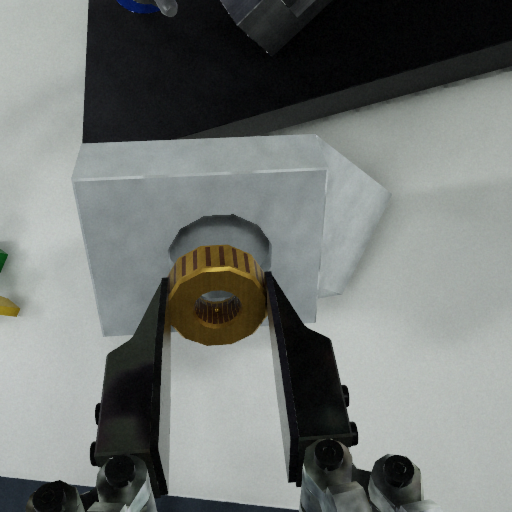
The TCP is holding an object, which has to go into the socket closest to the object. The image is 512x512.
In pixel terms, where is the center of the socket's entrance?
x=220, y=258
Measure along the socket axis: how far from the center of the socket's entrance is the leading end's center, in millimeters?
18.9 mm
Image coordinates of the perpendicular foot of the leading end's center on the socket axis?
x=223, y=296
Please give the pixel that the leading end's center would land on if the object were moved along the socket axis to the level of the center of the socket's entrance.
x=213, y=245
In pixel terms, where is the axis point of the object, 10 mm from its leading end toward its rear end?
x=217, y=305
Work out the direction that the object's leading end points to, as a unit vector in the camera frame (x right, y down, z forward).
[-0.09, -0.57, 0.81]
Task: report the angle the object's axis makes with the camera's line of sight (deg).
38 deg
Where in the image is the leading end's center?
x=215, y=283
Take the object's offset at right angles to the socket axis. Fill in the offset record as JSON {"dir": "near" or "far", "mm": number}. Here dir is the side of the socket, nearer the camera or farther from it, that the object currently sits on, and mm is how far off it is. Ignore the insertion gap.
{"dir": "near", "mm": 5.2}
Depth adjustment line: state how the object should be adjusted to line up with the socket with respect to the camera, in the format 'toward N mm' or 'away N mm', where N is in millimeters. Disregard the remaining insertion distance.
away 5.2 mm
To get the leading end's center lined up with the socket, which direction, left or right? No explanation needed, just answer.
right
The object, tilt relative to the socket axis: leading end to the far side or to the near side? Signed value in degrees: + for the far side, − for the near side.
1
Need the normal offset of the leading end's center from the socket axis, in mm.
5.6 mm
